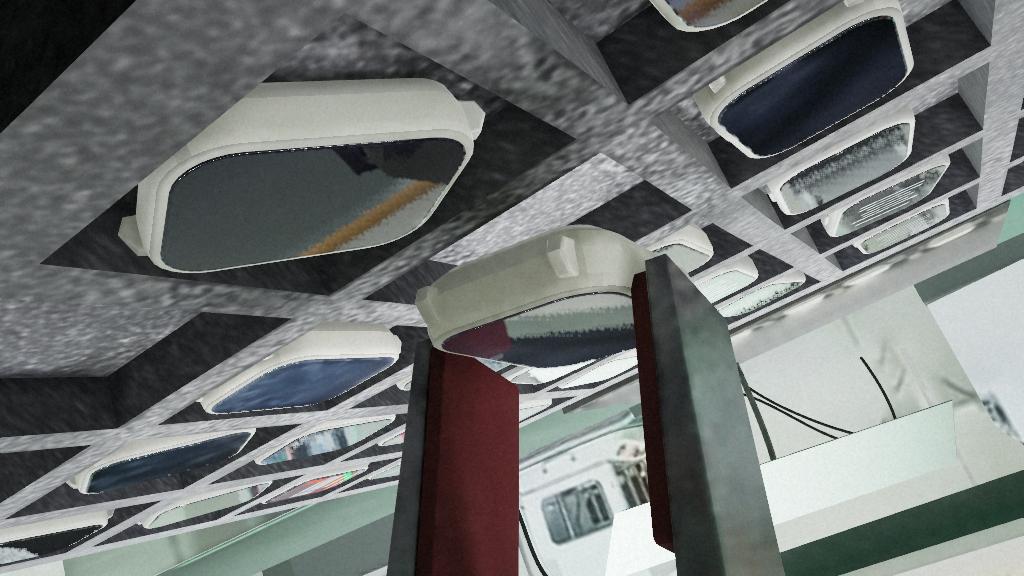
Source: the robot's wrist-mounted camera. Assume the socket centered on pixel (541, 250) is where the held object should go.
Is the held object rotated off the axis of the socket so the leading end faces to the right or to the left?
Right
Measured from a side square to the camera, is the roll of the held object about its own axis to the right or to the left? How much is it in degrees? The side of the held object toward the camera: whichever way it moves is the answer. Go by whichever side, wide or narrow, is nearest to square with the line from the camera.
27° left
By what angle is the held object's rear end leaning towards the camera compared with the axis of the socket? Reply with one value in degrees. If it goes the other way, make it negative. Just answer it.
3
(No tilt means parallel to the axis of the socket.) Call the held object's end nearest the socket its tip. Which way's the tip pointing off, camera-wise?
Away from the camera.
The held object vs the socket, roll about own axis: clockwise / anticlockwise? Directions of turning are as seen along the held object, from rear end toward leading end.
Anticlockwise
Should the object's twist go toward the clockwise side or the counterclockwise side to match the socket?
clockwise
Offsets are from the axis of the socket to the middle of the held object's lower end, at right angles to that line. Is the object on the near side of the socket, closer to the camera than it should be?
Yes
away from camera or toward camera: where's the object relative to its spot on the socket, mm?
toward camera, 29.9 mm
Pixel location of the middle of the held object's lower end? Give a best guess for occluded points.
[561, 272]
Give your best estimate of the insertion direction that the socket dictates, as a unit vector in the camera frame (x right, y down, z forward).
[-0.36, -0.89, 0.28]
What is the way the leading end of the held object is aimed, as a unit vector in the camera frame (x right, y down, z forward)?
[-0.16, -0.94, 0.31]
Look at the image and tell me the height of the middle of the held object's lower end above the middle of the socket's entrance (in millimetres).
15.1
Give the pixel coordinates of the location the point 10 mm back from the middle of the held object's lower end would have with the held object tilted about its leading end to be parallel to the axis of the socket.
[582, 321]
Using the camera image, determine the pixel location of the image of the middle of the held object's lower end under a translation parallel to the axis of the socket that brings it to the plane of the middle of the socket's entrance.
[531, 201]
